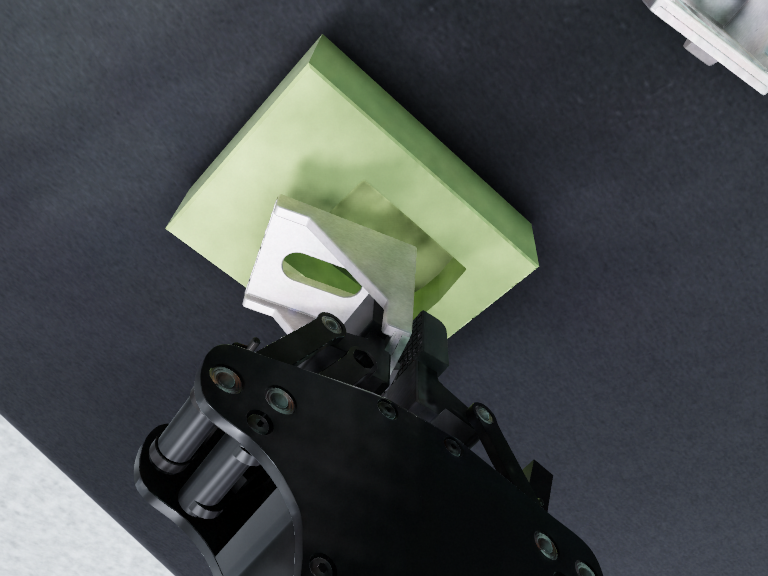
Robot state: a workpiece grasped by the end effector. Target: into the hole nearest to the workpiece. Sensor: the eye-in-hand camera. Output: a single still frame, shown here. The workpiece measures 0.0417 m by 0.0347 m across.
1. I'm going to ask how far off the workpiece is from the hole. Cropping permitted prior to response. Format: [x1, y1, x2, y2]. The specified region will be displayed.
[90, 70, 550, 530]
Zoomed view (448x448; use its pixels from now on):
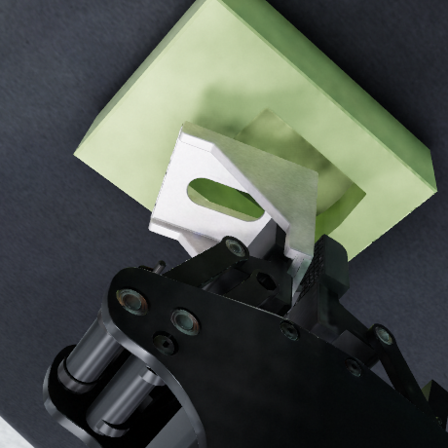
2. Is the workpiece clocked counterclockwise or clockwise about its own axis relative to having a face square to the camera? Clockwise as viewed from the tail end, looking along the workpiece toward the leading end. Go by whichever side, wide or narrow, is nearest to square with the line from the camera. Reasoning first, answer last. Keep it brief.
Across its leading end, its midline runs from x=176, y=169 to x=294, y=211
Square to the camera, that would run from x=174, y=175 to x=296, y=205
So it's rolled about 7° clockwise
=> clockwise
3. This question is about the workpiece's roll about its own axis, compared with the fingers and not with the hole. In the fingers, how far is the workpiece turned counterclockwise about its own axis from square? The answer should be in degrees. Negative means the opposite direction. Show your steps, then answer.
Across its leading end, its midline runs from x=176, y=169 to x=294, y=211
Square in the fingers, that would run from x=182, y=157 to x=287, y=222
So it's rolled about 14° counterclockwise
=> 14
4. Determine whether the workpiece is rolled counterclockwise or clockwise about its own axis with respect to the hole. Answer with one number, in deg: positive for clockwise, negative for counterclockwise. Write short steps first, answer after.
Across its leading end, its midline runs from x=176, y=169 to x=294, y=211
Matched to the hole, that would run from x=186, y=152 to x=282, y=227
So it's rolled about 21° counterclockwise
=> -21
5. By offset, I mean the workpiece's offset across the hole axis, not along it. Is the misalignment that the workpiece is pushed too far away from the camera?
No
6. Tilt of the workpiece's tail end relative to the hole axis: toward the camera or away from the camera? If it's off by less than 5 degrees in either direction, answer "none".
none
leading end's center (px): x=235, y=190
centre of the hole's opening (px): x=280, y=190
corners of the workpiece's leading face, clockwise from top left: x=180, y=158, x=299, y=201, x=289, y=221, x=172, y=180
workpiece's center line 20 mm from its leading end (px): x=226, y=231
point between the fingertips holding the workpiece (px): x=293, y=247
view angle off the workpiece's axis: 33 degrees
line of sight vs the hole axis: 33 degrees
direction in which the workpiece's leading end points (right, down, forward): [0.07, -0.56, 0.83]
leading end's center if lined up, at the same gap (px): x=277, y=208
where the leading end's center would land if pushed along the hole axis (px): x=240, y=173
